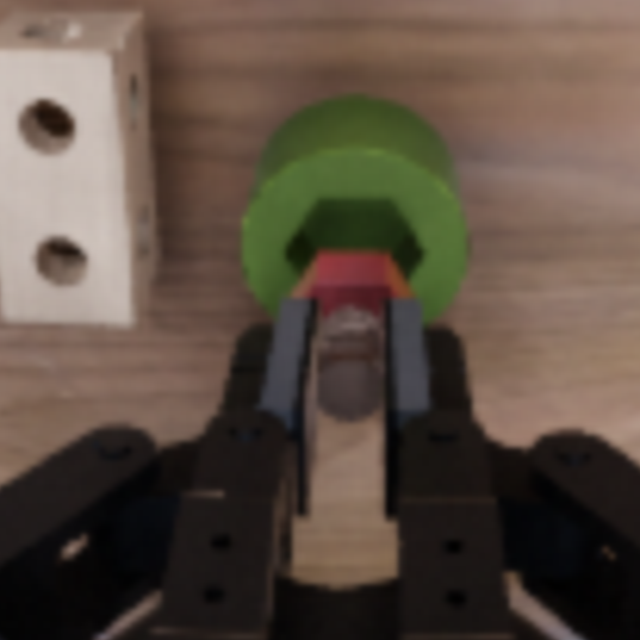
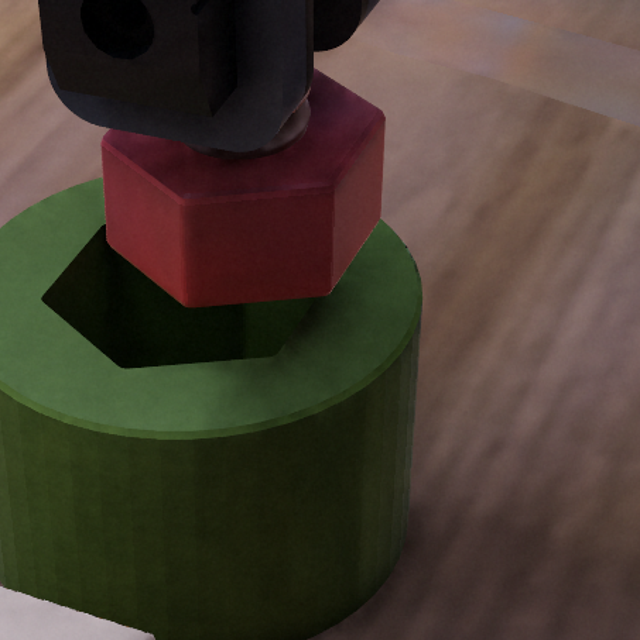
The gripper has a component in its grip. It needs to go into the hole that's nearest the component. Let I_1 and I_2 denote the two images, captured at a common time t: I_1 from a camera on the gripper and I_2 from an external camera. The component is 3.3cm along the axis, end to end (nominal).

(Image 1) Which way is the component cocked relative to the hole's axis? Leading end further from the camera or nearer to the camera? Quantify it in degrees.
0°
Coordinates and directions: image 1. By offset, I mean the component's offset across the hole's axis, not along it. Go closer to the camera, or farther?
Closer.
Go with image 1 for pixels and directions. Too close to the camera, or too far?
Too far.
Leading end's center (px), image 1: (353, 301)
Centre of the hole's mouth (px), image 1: (354, 254)
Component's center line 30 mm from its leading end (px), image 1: (349, 388)
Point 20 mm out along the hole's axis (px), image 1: (353, 305)
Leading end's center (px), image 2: (243, 234)
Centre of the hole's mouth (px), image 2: (185, 286)
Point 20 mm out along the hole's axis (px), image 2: (180, 109)
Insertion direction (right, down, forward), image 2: [0.10, 0.74, 0.67]
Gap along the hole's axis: 7.8 mm
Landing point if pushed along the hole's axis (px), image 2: (243, 301)
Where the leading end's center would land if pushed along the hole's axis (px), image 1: (353, 281)
